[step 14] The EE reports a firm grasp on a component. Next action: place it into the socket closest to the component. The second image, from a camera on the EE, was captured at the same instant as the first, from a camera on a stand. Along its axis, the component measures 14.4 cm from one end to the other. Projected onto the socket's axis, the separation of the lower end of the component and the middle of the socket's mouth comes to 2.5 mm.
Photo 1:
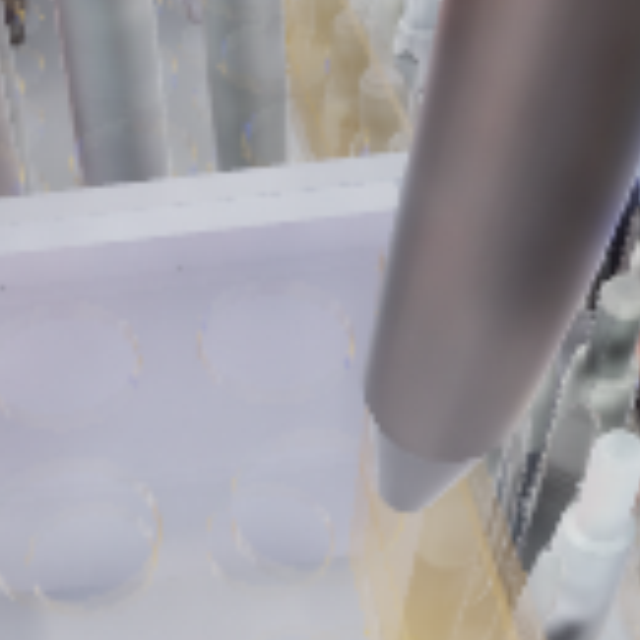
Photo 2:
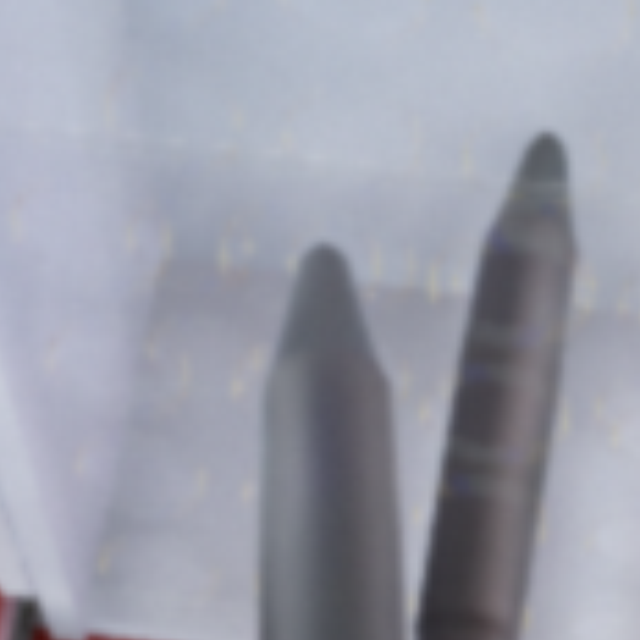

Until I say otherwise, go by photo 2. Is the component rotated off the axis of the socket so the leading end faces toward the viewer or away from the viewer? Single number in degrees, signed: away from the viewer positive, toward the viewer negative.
3
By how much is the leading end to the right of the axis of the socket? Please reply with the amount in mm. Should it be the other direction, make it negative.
1.7
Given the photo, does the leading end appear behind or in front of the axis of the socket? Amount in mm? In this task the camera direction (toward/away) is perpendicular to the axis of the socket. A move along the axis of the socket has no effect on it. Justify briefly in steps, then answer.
Photo 2: leading end at (323, 253), socket at (297, 270)
Photo 1: leading end at (402, 494), socket at (317, 497)
Let g be the gap along the axis, d the offset away from photo 2's camera, and s the offset to the right in photo 2
s ≈ 1.7 mm
In photo 2 it looks -1.6 mm out along the axis: 0.78 g + 0.62 d = -1.6
In photo 1 it looks 5.8 mm across the axis (right is positive): -0.99 d + 0.13 s = 5.8
Solving: g = 2.4 mm, d = -5.6 mm
Final answer: 5.6 mm in front
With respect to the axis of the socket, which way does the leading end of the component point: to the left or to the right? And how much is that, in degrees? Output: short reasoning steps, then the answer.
Leading end at (323, 253)
30 mm back along its center line: (331, 591)
If it were straight, that would be at (258, 593)
The difference has a component of 71.1 px to the right
At about 13.74 px/mm, that's 71.1 / 13.74 = 5.2 mm
Its tail end leans asin(5.2 / 30) = 10° that way, so its leading end points to the left
Final answer: 10° left
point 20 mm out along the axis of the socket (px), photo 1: (339, 286)
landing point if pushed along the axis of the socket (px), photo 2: (328, 227)
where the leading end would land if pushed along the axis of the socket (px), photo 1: (398, 516)
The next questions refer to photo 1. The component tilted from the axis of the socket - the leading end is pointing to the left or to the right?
left
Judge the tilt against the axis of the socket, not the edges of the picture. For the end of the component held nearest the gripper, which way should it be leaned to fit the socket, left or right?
left
